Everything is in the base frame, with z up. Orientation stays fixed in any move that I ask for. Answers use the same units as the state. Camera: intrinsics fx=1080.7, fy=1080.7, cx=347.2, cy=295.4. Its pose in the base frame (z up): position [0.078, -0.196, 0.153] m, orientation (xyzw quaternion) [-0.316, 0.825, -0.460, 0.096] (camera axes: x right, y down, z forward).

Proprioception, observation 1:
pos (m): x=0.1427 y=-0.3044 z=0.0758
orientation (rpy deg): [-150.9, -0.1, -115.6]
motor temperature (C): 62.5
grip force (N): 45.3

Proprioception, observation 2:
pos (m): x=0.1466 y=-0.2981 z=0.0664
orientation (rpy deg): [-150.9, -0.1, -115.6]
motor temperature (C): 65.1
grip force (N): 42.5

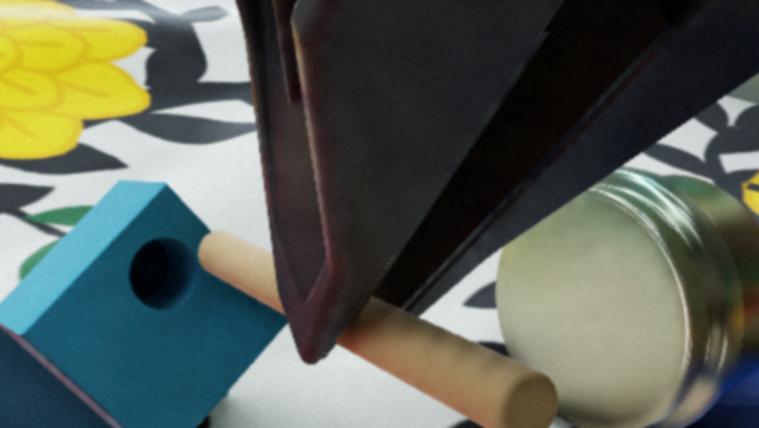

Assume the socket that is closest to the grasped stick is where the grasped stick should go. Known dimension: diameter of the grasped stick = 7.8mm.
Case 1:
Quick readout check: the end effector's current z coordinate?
0.0664 m
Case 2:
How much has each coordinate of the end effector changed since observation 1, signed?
x=0.0039 y=0.0063 z=-0.0094
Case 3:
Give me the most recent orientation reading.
[-150.9, -0.1, -115.6]
